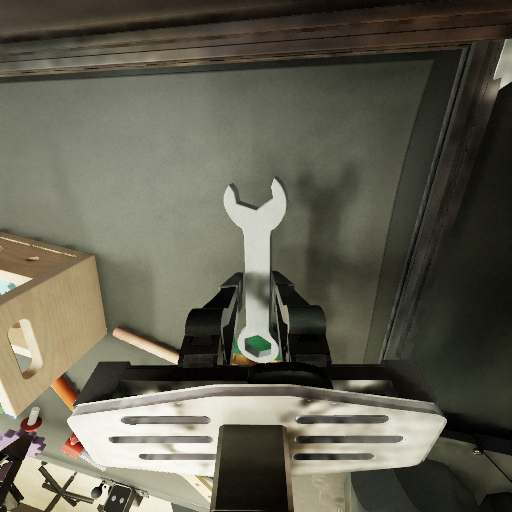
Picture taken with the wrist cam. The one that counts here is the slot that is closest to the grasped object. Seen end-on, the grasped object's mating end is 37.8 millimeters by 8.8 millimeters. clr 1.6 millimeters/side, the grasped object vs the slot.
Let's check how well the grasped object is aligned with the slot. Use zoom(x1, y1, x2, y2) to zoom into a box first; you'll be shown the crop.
zoom(170, 210, 390, 430)
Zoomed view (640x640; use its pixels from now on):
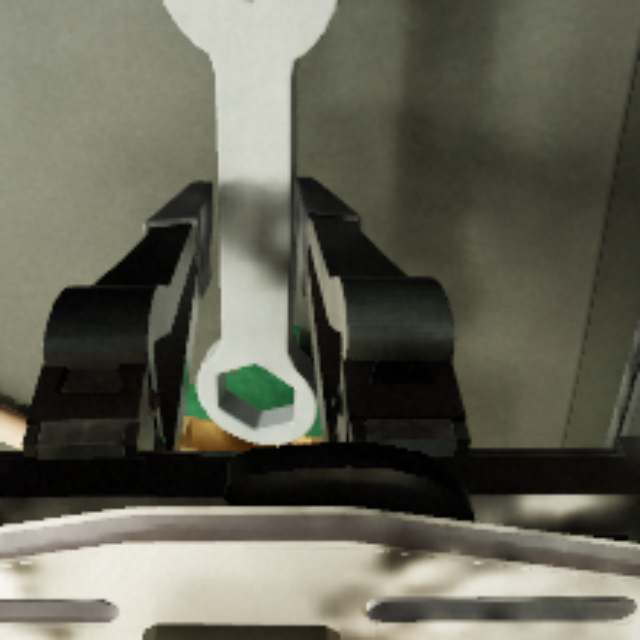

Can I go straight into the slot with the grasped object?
Not yet. Move the grasped object 4.7 mm to the left. Then guide it straight in.

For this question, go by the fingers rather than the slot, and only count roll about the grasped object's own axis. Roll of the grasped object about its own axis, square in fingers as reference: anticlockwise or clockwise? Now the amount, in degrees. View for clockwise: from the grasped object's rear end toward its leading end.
clockwise, 14°
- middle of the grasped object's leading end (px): (259, 433)
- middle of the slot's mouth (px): (245, 442)
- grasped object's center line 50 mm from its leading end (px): (258, 307)
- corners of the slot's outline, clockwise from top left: (190, 419), (311, 438), (305, 468), (178, 446)
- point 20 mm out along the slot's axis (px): (243, 394)
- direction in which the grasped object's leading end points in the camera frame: [0.01, 0.90, 0.44]
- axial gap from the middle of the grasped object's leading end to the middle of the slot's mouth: 4.3 mm
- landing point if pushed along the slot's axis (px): (260, 444)
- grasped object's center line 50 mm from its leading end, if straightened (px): (256, 305)
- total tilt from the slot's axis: 2°
